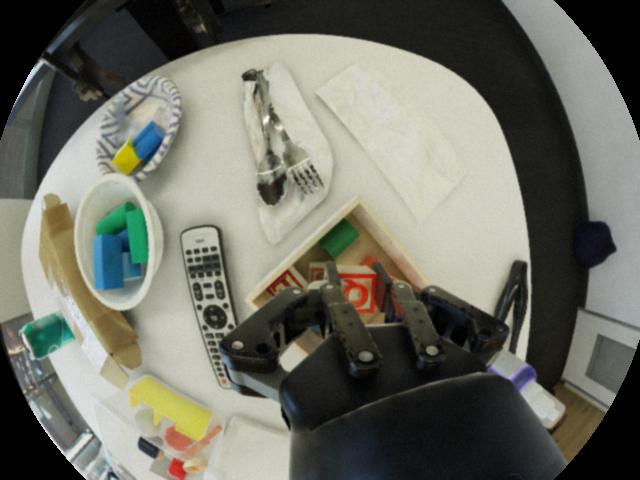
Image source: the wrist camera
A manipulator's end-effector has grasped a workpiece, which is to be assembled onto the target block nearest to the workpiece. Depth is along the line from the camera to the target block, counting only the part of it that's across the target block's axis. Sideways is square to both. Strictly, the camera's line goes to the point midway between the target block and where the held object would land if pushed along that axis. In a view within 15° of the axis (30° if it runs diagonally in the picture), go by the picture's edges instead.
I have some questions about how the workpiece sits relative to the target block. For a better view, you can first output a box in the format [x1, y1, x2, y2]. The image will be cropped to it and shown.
[270, 220, 370, 320]
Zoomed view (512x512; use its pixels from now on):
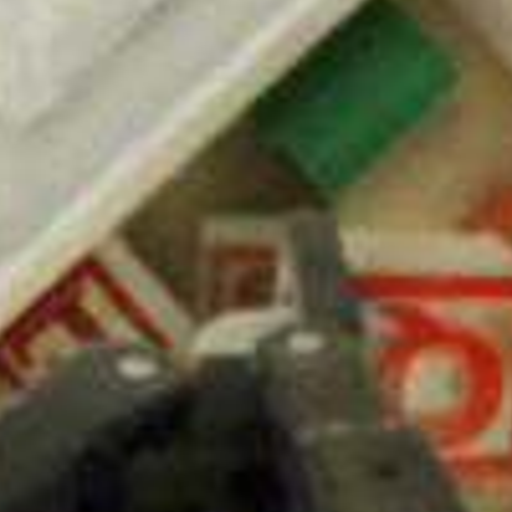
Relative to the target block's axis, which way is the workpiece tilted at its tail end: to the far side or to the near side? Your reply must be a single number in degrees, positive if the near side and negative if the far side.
0
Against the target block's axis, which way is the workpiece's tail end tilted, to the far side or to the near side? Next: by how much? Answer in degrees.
0°
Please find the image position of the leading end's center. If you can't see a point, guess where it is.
(400,324)
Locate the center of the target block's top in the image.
(281,320)
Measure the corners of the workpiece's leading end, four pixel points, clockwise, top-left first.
(311,229), (497,232), (483,413), (302,414)
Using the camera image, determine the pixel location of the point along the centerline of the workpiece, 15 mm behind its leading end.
(417,350)
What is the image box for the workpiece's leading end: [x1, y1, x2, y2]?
[302, 229, 497, 414]
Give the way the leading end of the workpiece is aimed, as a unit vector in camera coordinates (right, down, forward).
[-0.05, -0.07, 1.00]
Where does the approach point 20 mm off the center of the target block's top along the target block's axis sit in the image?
(290,350)
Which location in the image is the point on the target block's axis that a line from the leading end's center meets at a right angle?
(297,375)
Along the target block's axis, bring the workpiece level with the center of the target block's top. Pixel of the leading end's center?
(369,277)
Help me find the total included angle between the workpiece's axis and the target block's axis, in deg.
0
